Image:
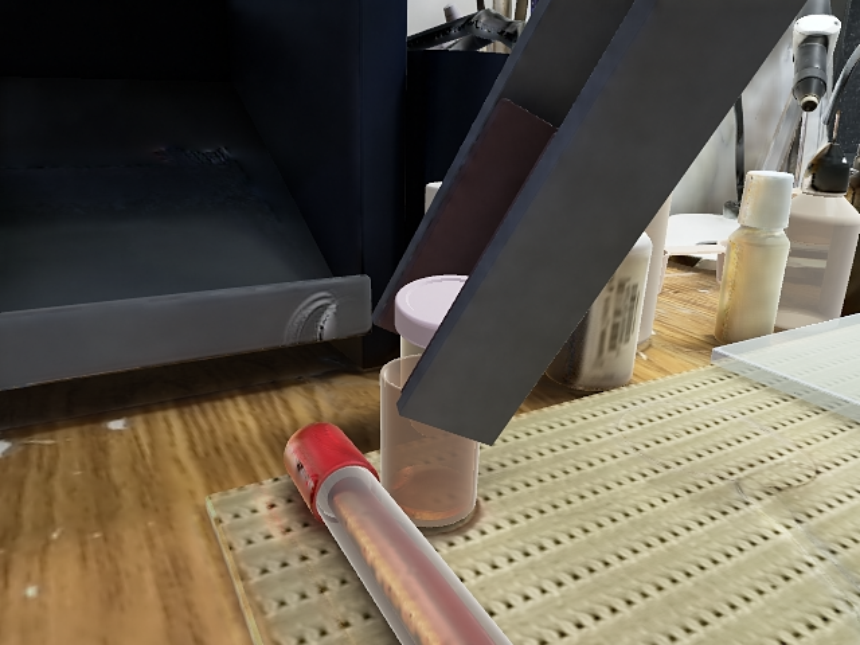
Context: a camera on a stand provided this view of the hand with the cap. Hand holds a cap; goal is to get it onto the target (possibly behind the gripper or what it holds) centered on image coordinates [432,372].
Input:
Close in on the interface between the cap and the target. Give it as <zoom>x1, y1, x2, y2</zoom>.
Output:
<zoom>330, 190, 620, 480</zoom>
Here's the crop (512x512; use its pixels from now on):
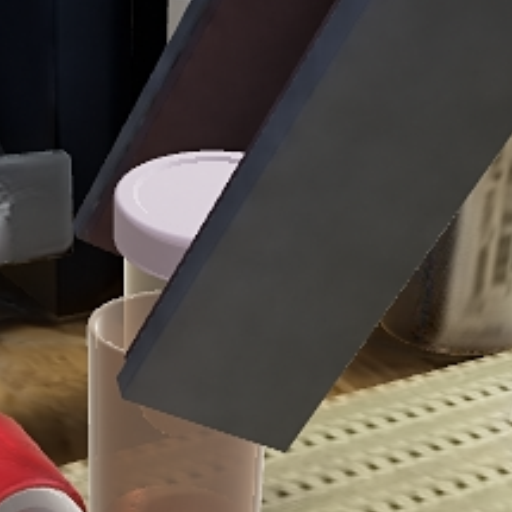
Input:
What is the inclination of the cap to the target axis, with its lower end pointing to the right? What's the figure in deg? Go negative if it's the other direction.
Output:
0
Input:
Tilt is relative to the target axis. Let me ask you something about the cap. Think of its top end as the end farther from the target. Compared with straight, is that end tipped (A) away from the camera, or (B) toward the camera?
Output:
B
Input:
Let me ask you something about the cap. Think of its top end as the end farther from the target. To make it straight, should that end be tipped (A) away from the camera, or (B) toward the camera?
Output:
A
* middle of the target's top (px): (179, 323)
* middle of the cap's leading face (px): (217, 236)
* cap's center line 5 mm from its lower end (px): (218, 197)
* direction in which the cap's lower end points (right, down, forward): [-0.01, 0.88, 0.48]
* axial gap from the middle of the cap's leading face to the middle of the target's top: 10.4 mm
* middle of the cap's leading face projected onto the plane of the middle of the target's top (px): (214, 321)
